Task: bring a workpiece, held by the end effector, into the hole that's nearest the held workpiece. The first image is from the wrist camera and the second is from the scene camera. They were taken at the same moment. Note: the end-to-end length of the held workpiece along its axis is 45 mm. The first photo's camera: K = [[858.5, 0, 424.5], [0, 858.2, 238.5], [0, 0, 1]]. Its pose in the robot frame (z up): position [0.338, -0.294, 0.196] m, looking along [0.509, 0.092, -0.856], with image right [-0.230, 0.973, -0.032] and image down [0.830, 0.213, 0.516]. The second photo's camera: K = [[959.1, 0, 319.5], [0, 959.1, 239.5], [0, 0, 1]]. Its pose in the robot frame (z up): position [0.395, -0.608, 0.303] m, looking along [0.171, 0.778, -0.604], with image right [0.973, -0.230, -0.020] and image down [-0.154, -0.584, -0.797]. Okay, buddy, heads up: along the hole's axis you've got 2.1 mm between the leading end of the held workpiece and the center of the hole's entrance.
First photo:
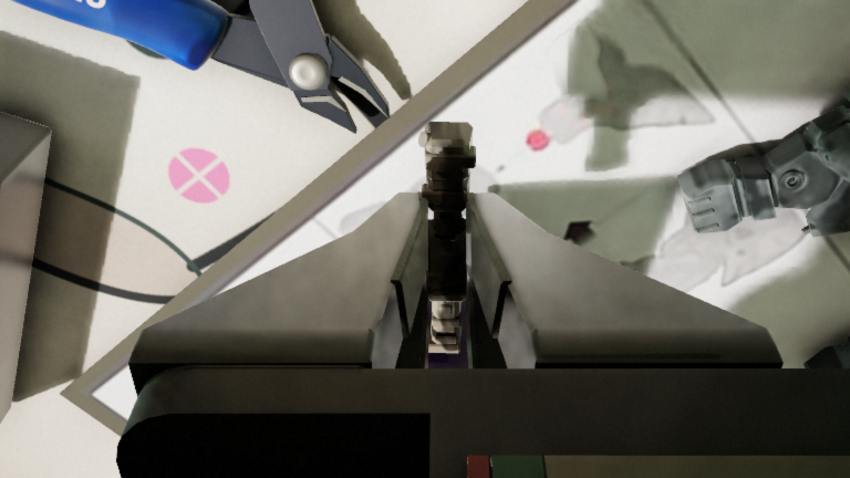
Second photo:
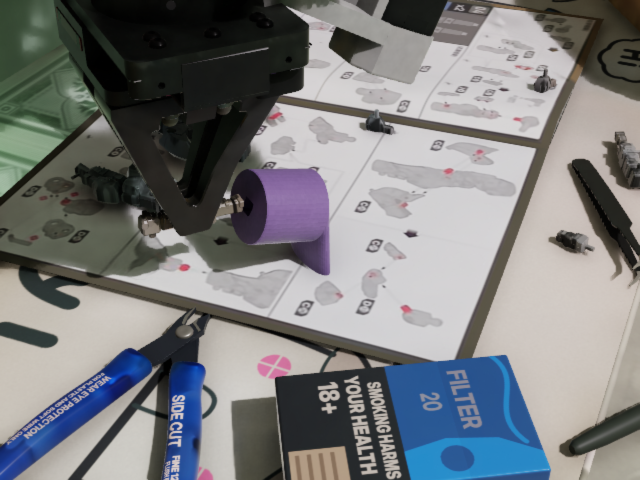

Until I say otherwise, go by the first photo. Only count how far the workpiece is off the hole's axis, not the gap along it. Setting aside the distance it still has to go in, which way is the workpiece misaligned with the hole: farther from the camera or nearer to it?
Nearer
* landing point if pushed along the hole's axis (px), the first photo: (444, 348)
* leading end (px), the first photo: (443, 342)

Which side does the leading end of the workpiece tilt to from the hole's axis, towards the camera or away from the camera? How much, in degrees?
towards, 13°

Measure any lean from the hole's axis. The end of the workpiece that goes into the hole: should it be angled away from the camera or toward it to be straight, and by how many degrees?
Away from the camera, 13°

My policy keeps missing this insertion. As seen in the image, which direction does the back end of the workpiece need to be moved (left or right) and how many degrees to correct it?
Left, 5 degrees

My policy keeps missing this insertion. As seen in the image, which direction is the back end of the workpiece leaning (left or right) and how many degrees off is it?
Right, 5 degrees
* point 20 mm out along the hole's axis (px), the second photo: (206, 208)
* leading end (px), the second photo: (241, 203)
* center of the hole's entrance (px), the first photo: (431, 346)
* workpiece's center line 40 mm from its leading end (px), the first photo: (445, 157)
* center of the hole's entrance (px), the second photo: (247, 207)
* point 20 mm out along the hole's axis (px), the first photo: (423, 282)
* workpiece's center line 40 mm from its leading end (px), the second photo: (151, 223)
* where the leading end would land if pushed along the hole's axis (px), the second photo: (245, 203)
